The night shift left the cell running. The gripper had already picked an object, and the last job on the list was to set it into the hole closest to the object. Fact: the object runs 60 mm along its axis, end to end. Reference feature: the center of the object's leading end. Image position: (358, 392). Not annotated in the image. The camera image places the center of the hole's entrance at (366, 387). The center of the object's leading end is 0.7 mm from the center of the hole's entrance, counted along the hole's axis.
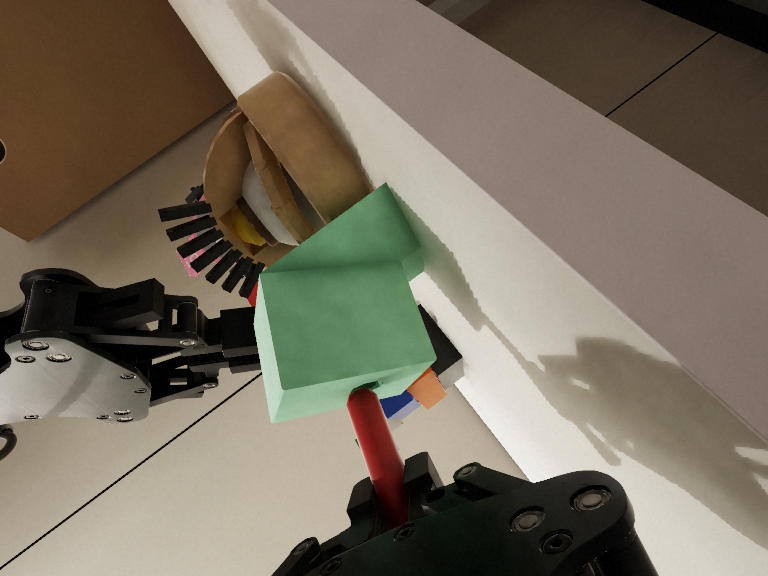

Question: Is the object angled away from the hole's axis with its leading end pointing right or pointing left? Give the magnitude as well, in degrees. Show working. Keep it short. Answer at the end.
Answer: Leading end at (358, 392)
30 mm back along its center line: (392, 485)
If it were straight, that would be at (385, 488)
The difference has a component of 7.6 px right
At about 3.39 px/mm, that's 7.6 / 3.39 = 2.2 mm
Its back end leans asin(2.2 / 30) = 4° that way, so its leading end points left
Answer: left, 4 degrees
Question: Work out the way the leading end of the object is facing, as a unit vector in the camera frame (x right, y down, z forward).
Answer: [-0.36, -0.80, 0.48]
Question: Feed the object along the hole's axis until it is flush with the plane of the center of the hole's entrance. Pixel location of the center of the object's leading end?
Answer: (358, 390)
